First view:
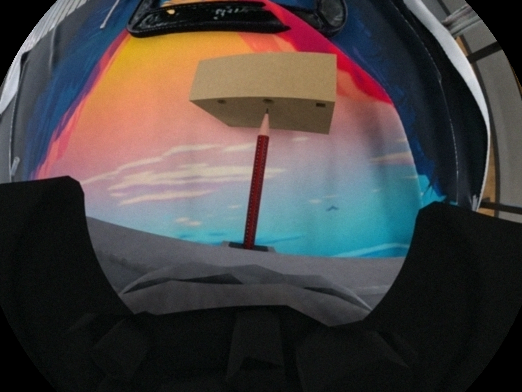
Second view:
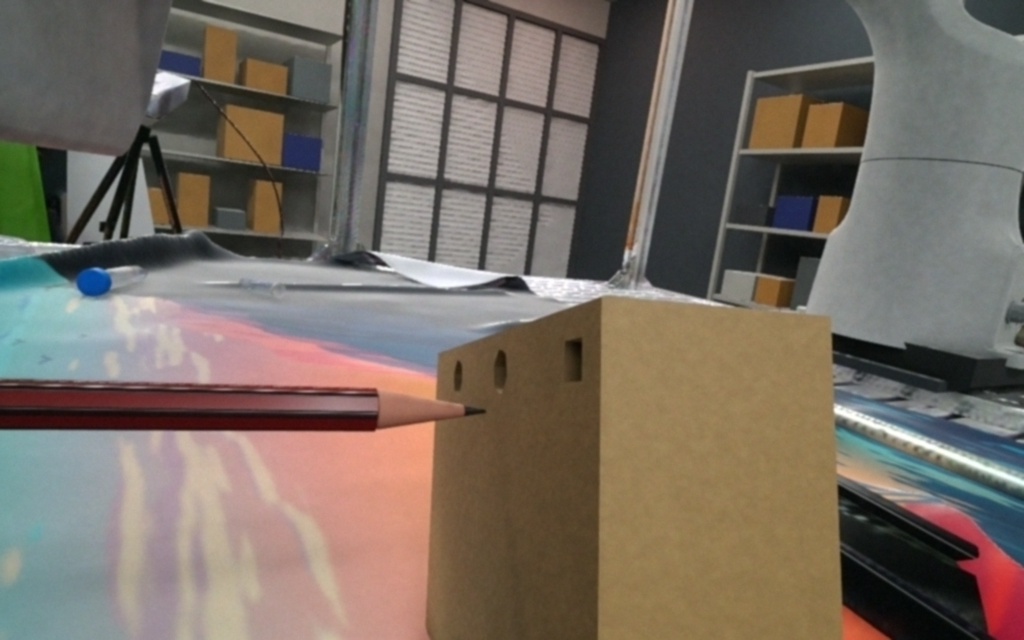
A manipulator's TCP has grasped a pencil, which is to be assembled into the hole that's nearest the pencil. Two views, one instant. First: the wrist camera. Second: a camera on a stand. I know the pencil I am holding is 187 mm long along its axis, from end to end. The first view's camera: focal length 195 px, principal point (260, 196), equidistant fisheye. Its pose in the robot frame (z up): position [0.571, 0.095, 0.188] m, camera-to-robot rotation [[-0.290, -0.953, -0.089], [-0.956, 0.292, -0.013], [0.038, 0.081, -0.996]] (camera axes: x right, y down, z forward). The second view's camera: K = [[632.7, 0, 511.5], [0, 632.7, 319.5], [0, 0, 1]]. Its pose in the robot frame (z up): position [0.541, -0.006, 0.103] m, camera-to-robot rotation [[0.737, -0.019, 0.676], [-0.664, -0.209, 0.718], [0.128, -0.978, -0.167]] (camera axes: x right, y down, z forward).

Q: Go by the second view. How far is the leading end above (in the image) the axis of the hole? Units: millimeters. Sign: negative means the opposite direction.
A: -7

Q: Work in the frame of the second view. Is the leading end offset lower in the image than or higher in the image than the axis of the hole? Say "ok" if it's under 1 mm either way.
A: Lower

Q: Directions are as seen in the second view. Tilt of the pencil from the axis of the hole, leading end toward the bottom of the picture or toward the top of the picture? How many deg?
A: 0.7° up

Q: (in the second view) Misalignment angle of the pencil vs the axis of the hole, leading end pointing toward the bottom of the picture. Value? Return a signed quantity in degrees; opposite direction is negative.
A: -0.7

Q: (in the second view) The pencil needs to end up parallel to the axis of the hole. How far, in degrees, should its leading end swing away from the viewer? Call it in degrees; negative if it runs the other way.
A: 0.0

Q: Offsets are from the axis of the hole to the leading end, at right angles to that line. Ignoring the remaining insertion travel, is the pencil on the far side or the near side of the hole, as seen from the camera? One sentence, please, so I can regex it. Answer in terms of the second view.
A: It is on the far side.

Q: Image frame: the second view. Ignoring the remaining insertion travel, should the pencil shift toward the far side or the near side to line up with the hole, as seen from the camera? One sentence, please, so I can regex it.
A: It should shift toward the near side.
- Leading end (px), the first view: (267, 108)
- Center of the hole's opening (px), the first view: (268, 101)
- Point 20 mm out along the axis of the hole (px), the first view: (263, 132)
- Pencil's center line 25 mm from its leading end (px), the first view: (262, 145)
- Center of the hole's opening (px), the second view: (500, 371)
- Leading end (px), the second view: (486, 411)
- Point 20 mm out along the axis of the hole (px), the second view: (384, 365)
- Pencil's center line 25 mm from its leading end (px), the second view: (338, 409)
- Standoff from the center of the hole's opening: 2 mm
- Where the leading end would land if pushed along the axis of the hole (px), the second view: (495, 411)
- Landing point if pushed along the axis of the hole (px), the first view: (267, 105)

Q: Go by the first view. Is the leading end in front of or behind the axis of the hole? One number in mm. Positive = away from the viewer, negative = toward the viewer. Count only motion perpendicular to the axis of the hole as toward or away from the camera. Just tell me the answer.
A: 7

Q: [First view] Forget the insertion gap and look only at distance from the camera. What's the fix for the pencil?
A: Move it toward the camera.
